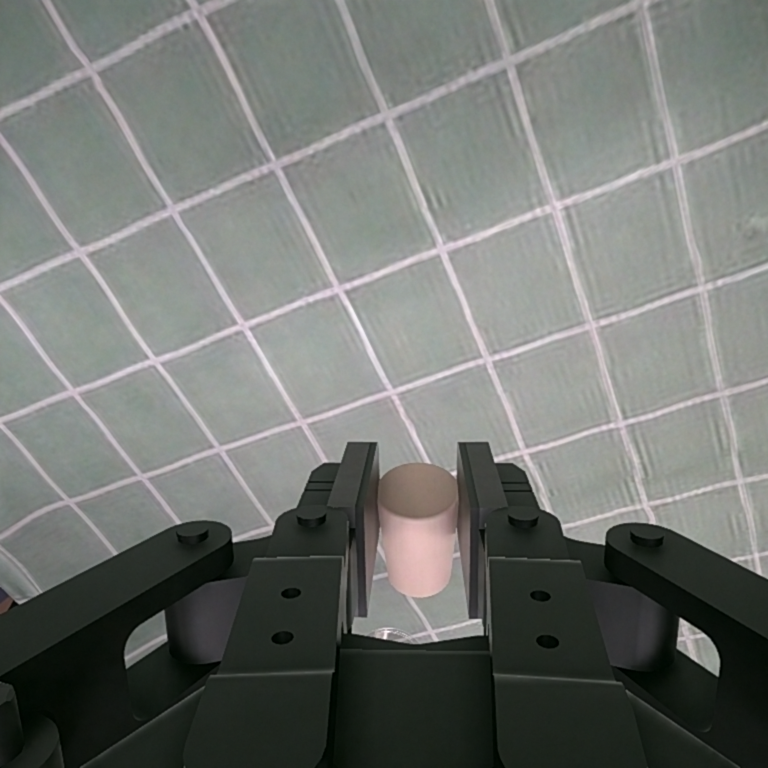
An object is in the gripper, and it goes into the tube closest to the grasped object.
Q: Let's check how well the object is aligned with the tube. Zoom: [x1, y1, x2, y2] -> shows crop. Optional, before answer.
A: [210, 360, 550, 700]
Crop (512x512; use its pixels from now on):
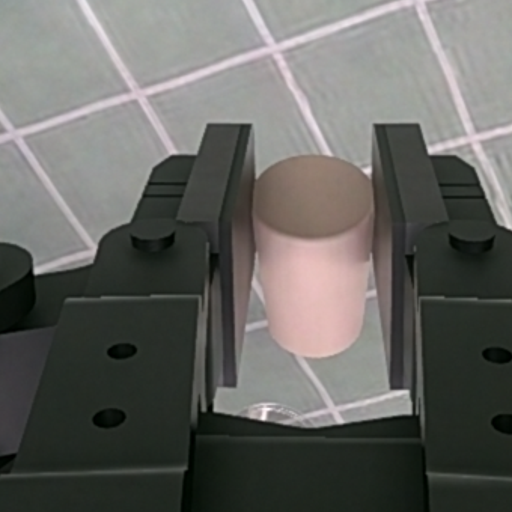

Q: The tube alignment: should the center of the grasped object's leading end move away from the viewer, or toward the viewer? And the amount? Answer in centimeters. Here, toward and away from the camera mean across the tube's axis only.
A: Toward, 0.33 cm

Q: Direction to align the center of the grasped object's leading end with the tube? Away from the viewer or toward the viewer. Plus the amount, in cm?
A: Toward, 0.33 cm

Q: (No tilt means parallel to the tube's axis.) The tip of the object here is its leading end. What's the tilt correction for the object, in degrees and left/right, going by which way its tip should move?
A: 11° left

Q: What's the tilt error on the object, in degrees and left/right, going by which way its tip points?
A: 11° right
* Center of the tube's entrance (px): (273, 449)
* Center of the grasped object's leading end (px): (314, 320)
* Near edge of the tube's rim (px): (262, 492)
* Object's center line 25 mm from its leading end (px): (313, 208)
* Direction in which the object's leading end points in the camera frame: [0.04, 0.82, 0.57]
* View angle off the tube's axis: 35°
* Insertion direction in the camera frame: [-0.15, 0.81, 0.56]

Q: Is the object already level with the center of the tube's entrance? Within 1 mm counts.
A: No
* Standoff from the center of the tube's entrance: 3.12 cm
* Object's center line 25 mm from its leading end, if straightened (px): (345, 210)
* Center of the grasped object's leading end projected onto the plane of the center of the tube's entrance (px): (283, 436)
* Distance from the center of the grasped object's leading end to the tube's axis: 0.34 cm
